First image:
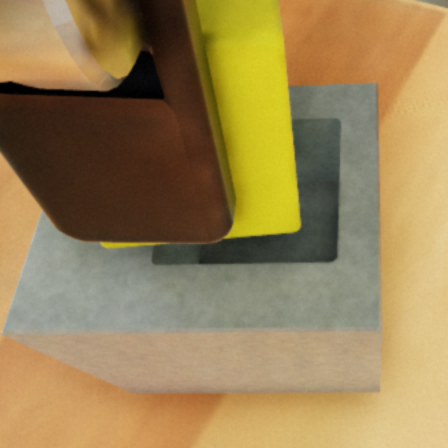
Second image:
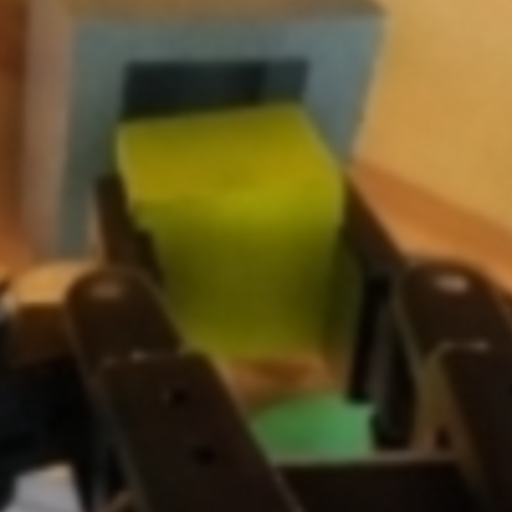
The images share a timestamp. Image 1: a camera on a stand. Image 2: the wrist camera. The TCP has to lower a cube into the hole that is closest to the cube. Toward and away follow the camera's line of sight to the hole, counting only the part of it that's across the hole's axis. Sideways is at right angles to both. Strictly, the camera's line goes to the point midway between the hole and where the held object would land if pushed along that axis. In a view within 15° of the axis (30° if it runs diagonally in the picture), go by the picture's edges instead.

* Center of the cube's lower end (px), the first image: (206, 175)
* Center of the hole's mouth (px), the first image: (251, 186)
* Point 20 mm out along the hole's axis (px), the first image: (212, 87)
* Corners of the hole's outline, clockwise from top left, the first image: (179, 122), (341, 117), (337, 262), (149, 265)
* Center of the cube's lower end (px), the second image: (209, 192)
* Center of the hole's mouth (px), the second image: (205, 147)
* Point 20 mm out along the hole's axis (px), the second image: (241, 208)
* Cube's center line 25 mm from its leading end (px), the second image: (235, 265)
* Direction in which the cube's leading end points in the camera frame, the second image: [-0.01, -0.55, 0.84]
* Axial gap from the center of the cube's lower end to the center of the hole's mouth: 4 mm
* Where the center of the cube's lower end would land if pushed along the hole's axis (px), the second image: (203, 182)
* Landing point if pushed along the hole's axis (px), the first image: (213, 190)
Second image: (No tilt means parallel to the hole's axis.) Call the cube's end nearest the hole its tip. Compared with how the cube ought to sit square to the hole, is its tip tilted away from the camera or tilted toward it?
Away from the camera
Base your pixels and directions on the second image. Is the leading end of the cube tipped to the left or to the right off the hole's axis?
Right
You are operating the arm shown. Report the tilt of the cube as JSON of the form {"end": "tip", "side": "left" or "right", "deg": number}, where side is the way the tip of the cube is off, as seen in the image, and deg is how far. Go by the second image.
{"end": "tip", "side": "right", "deg": 4}
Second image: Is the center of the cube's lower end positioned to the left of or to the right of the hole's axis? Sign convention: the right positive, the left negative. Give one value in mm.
-3
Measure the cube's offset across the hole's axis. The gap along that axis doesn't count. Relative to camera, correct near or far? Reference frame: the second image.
Near
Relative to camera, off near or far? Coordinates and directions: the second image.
Far
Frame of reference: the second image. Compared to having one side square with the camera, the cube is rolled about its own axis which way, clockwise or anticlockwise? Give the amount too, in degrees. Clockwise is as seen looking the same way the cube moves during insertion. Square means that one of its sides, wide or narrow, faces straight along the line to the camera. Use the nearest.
Clockwise, 16°
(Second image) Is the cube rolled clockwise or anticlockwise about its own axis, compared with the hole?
Anticlockwise
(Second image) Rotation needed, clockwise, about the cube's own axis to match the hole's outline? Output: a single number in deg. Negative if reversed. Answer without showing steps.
9
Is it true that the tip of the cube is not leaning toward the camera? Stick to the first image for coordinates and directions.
No
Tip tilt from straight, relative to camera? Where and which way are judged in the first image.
5° toward the camera.
